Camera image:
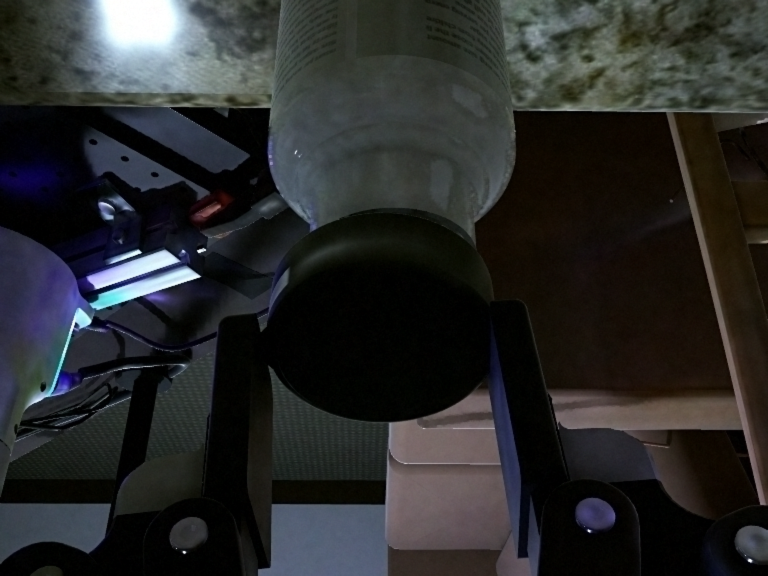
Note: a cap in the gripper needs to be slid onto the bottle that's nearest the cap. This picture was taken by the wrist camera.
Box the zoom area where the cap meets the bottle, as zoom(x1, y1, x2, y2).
zoom(220, 140, 550, 470)
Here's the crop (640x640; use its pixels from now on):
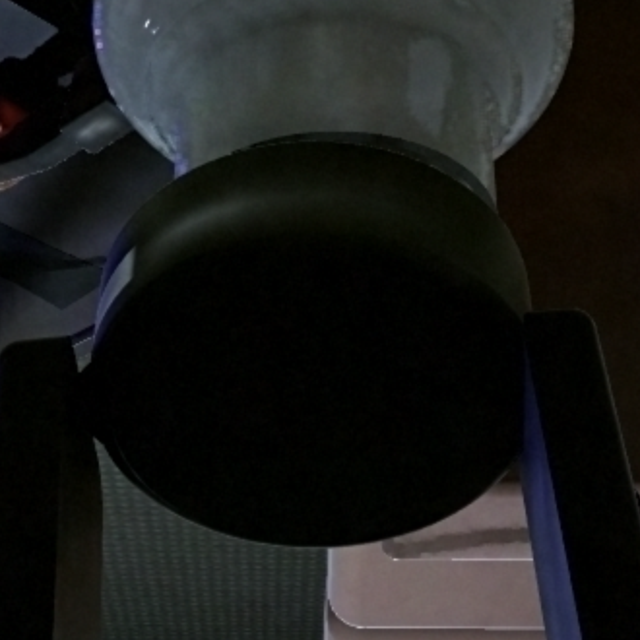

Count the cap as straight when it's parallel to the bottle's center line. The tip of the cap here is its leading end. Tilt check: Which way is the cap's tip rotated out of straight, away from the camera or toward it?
The tip is rotated 14° away from the camera.

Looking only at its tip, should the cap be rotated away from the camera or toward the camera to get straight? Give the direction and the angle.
Toward the camera, 14°

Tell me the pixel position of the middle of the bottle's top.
(334, 231)

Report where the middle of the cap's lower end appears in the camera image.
(314, 305)

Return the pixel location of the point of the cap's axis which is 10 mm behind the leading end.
(315, 383)

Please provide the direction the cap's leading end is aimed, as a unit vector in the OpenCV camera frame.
[-0.01, -0.69, 0.73]

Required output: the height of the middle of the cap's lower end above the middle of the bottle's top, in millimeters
8.4 mm

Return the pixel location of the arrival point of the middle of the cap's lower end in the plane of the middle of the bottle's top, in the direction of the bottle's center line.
(314, 231)
